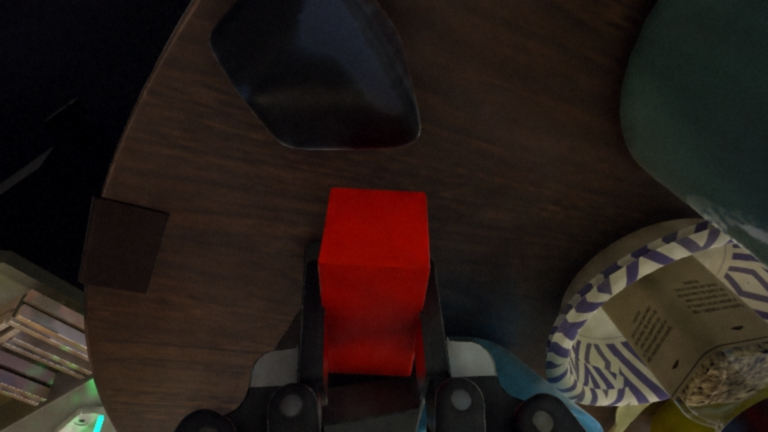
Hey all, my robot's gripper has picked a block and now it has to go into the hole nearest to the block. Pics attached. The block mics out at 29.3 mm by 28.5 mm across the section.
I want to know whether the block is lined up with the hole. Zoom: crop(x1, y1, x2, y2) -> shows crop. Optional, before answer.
crop(240, 112, 560, 432)
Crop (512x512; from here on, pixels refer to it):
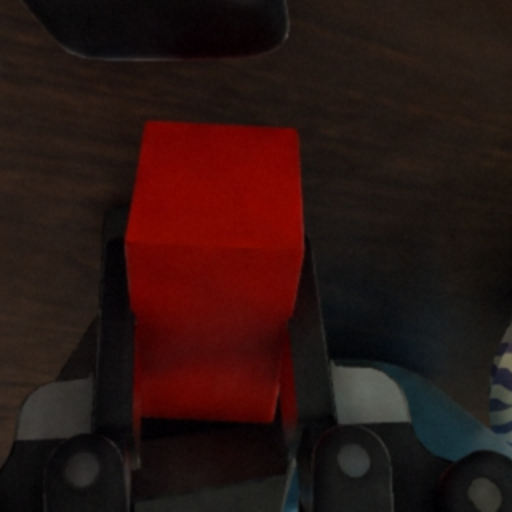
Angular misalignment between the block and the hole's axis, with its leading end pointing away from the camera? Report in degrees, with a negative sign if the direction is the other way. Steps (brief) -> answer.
Leading end at x=209, y=360
50 mm back along its center line: x=216, y=215
If it were straight, that would be at x=219, y=194
The difference has a component of 19.9 px toward the camera
At about 3.65 px/mm, that's 19.9 / 3.65 = 5.5 mm
Its back end leans asin(5.5 / 50) = 6° that way, so its leading end points away from the camera
Final answer: 6
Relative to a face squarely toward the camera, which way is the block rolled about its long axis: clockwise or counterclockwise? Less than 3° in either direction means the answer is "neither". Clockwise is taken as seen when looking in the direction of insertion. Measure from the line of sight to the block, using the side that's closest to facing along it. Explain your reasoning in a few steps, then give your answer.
Across its leading end, its midline runs from x=147, y=357 to x=272, y=363
Square to the camera, that would run from x=147, y=358 to x=272, y=363
So it's rolled about 0°
Final answer: neither
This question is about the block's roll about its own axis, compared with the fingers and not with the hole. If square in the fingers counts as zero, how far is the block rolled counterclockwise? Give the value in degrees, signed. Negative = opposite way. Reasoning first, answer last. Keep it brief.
Across its leading end, its midline runs from x=147, y=357 to x=272, y=363
Square in the fingers, that would run from x=146, y=362 to x=272, y=358
So it's rolled about 5° clockwise
Final answer: -5
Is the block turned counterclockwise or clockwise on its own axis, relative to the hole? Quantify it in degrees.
clockwise, 12°
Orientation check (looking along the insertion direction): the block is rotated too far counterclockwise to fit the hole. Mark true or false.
False
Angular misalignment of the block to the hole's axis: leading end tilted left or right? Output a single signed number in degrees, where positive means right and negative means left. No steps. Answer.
0
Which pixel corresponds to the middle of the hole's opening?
x=189, y=373
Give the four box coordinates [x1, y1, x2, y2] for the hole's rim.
[120, 315, 266, 442]
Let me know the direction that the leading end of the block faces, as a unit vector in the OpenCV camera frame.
[-0.04, 0.71, 0.70]
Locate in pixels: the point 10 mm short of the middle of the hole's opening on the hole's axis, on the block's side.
x=190, y=346
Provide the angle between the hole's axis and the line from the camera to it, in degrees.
35°
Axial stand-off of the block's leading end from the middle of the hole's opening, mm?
5.0 mm
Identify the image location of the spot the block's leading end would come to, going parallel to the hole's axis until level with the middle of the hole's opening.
x=209, y=373
